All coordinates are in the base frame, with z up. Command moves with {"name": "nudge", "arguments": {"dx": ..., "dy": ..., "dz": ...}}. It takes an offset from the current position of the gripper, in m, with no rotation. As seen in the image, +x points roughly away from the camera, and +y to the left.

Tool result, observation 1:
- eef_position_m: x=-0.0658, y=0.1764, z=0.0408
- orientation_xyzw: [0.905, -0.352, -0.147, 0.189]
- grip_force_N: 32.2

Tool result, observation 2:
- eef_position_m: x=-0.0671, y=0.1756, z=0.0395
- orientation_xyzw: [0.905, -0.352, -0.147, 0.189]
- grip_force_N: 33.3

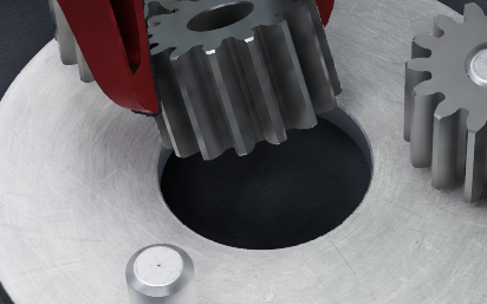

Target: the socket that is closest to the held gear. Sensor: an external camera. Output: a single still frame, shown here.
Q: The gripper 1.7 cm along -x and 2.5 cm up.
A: {"name": "nudge", "arguments": {"dx": -0.0170, "dy": 0.0000, "dz": 0.0250}}
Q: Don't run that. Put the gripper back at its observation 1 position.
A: {"name": "nudge", "arguments": {"dx": 0.0013, "dy": 0.0008, "dz": 0.0013}}
